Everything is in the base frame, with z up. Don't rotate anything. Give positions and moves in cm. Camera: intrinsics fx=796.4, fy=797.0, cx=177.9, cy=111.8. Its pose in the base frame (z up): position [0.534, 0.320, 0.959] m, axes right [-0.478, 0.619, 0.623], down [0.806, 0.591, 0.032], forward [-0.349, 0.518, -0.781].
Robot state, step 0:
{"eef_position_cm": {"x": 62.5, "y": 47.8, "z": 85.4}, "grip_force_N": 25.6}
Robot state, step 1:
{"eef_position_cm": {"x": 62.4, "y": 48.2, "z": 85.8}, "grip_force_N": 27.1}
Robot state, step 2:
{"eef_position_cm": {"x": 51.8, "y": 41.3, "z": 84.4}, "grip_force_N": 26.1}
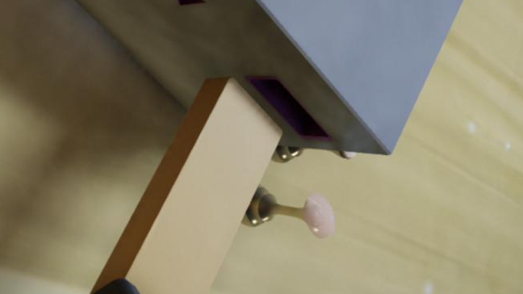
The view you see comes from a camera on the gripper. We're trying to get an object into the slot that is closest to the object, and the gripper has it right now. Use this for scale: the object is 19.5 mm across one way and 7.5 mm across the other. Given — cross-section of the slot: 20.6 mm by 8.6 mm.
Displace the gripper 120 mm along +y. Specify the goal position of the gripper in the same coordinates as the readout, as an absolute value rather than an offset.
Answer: {"x": 51.8, "y": 53.3, "z": 84.4}

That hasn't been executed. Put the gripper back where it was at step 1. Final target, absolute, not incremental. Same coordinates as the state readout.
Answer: {"x": 62.4, "y": 48.2, "z": 85.8}
